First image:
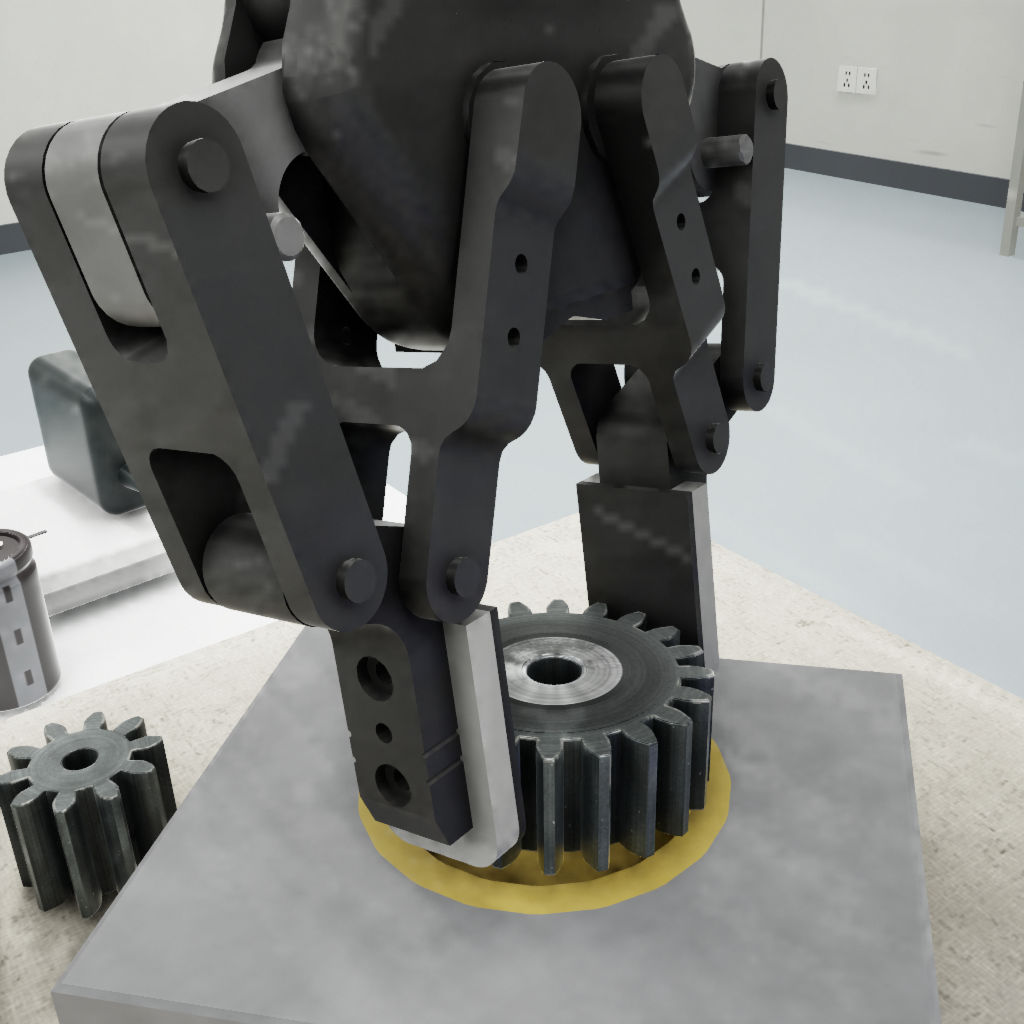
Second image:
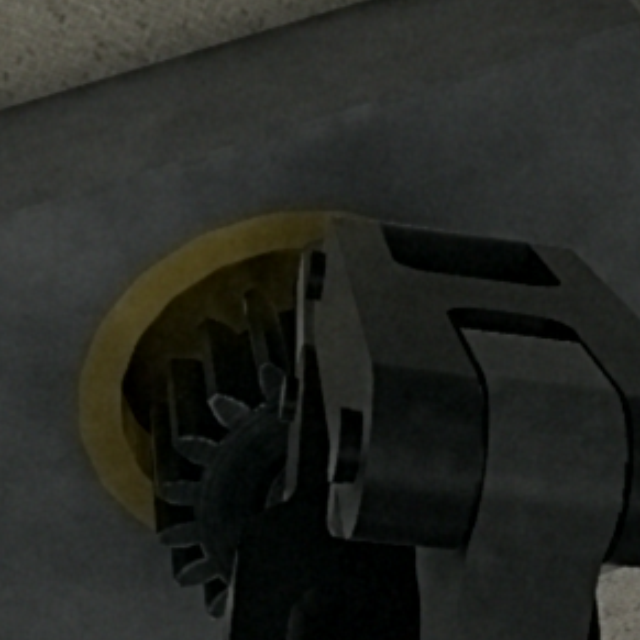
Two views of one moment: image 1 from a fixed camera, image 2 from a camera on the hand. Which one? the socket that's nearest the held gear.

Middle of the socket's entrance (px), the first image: [543, 777]
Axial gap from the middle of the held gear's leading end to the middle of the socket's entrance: 3.3 mm
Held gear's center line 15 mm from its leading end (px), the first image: [554, 697]
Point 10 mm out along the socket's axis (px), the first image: [541, 729]
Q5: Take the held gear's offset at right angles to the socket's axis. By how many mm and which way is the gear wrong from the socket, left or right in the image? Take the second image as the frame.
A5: 2.9 mm right
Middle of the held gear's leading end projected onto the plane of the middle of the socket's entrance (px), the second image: [320, 407]
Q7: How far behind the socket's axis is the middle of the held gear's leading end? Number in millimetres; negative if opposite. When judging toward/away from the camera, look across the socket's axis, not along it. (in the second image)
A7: 3.1
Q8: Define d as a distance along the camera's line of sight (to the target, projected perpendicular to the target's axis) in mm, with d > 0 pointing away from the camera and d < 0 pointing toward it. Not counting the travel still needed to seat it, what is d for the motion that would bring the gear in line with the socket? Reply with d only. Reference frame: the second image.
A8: -3.1
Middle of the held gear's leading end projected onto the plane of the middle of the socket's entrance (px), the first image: [555, 792]
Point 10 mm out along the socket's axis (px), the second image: [307, 438]
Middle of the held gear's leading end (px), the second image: [324, 421]
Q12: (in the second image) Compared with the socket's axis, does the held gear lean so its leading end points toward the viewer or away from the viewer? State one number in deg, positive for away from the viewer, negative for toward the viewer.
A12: 4
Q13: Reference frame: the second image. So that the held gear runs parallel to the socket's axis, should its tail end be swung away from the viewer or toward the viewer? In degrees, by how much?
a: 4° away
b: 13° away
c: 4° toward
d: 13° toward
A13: a
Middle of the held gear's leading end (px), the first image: [554, 776]
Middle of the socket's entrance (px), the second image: [297, 396]
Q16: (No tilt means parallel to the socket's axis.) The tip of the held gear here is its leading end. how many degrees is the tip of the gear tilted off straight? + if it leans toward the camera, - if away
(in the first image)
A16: +4°
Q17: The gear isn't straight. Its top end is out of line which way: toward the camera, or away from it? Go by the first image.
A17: away
